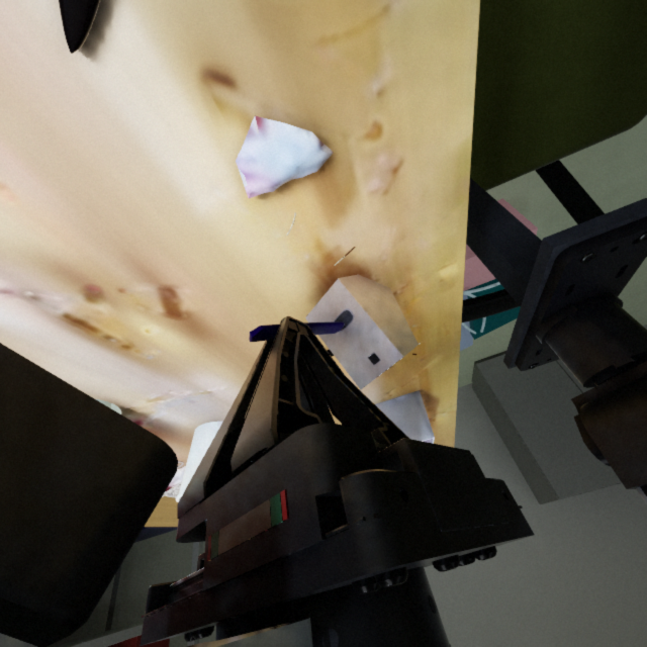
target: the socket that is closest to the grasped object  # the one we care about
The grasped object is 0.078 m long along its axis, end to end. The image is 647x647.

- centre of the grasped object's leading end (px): (340, 327)

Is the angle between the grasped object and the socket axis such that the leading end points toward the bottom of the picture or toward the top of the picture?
down

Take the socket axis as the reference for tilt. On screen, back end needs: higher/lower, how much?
Lower, 10°

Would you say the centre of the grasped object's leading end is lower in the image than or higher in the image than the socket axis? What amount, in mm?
3.6 mm lower

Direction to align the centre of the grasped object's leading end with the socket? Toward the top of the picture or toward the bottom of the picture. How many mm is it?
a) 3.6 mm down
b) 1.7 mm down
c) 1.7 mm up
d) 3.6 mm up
d
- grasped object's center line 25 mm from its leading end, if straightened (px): (318, 336)
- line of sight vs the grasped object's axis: 31°
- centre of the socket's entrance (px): (343, 320)

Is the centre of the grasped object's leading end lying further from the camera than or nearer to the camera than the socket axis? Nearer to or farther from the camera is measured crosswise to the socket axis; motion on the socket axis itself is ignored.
further
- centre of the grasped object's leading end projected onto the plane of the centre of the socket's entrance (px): (341, 327)
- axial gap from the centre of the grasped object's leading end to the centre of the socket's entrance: 0.2 mm

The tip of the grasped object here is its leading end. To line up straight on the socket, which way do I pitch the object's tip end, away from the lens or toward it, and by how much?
Toward the lens, 6°
